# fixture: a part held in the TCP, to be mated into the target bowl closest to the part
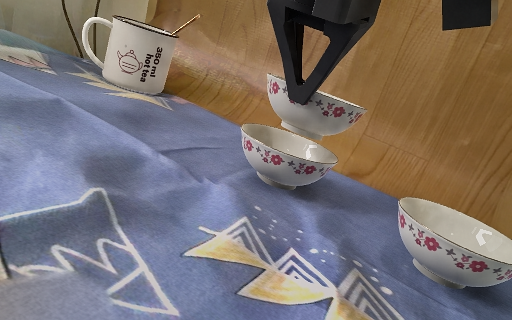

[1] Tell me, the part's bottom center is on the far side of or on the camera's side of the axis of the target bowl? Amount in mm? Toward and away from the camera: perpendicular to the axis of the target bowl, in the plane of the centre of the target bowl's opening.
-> Can't tell exactly from this view: probably between 10.0 mm to the camera's side and 9.0 mm to the far side. A closer look or another angle would help.
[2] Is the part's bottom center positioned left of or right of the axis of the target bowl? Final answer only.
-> Right
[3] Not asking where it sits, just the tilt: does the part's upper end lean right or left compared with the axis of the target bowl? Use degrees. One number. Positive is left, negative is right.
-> -1
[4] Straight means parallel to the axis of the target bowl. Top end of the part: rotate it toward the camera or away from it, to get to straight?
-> Toward
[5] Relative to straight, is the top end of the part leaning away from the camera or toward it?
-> It leans 3 degrees away from the camera.
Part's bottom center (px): (301, 132)
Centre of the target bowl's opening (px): (289, 142)
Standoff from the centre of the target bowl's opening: 12.2 mm
